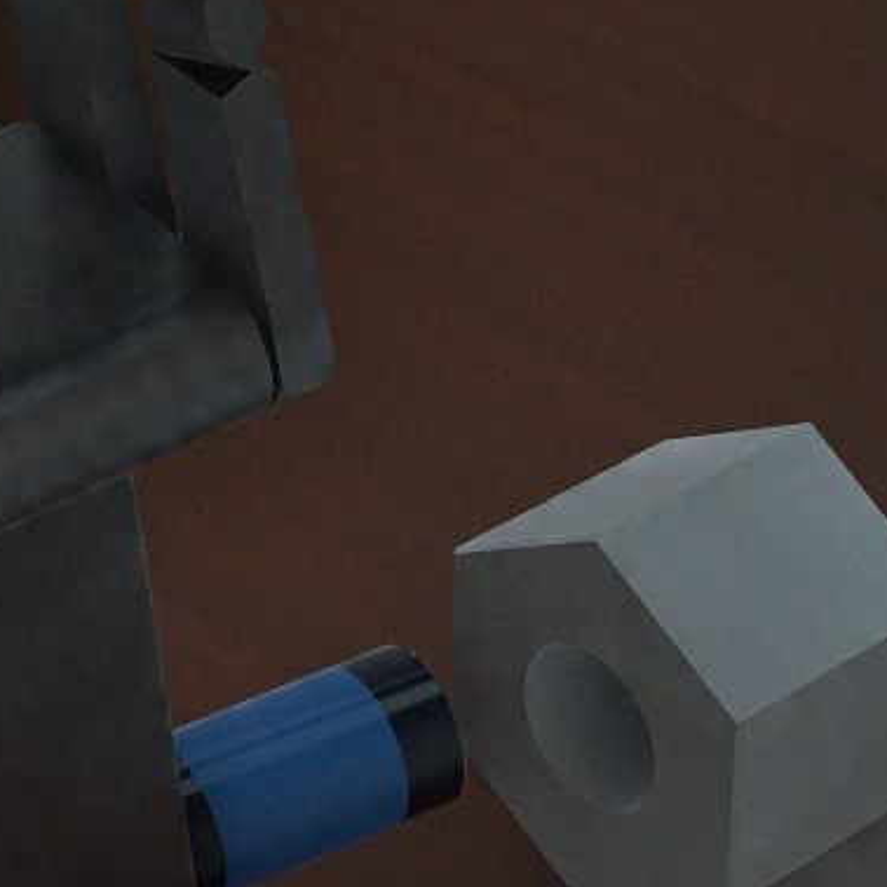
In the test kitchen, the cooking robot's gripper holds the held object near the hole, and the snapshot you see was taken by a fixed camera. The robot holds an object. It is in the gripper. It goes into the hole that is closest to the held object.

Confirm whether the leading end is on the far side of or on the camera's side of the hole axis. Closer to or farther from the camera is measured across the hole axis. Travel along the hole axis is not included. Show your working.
Leading end at x=437, y=716, hole at x=588, y=729
Gap along the axis ≈ 7.9 mm
Pushed straight in, it lands at x=507, y=678
Its miss has a component of 46.5 px away from the camera
Scale that way ≈ 6.93 px/mm
Offset = 46.5 / 6.93 = 6.7 mm
Answer: Far side

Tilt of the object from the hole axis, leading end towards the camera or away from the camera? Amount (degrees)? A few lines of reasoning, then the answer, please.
Leading end at x=437, y=716
20 mm back along its center line: x=228, y=802
If it were straight, that would be at x=253, y=816
The difference has a component of 18.7 px away from the camera
At about 6.45 px/mm, that's 18.7 / 6.45 = 2.9 mm
Its rear end leans asin(2.9 / 20) = 8° that way, so its leading end points towards the camera
Answer: 8° towards

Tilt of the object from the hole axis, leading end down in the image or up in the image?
Down
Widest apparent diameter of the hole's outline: 185 px
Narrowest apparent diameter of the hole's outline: 107 px
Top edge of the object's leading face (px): x=405, y=644
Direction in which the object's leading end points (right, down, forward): [0.80, -0.35, 0.48]
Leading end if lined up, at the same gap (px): x=519, y=768
